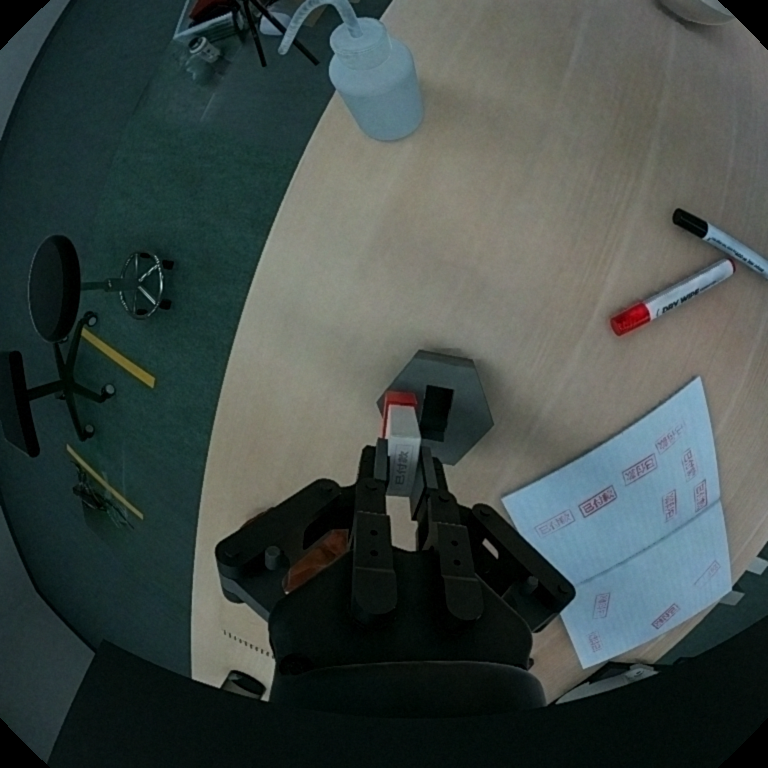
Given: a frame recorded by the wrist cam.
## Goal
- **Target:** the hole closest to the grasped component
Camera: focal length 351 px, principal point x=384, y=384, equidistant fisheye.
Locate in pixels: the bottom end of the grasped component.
x=397, y=419
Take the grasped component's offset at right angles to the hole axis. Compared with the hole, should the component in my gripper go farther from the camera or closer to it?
It should go closer to the camera.
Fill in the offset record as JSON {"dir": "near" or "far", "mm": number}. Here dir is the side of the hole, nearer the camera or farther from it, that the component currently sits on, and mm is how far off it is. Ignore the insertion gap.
{"dir": "far", "mm": 6.8}
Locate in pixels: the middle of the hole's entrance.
x=435, y=414
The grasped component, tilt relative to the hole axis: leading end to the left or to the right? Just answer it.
left
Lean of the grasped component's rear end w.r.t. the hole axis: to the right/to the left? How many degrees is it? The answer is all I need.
right, 11°
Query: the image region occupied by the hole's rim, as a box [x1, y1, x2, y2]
[416, 384, 454, 442]
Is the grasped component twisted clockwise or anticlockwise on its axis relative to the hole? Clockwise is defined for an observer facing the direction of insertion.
anticlockwise
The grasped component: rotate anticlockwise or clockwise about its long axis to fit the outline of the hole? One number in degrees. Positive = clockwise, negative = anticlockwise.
2
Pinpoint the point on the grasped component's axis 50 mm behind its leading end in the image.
x=400, y=453
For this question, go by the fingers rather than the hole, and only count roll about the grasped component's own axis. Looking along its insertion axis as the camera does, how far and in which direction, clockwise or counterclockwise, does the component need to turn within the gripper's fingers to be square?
It needs to turn 6° clockwise in the fingers.
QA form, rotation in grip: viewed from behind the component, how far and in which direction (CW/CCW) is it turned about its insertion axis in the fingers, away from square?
6° CCW
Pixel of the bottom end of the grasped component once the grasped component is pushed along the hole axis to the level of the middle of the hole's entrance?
x=399, y=413
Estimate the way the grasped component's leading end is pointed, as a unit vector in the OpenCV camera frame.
[0.00, -0.27, 0.96]
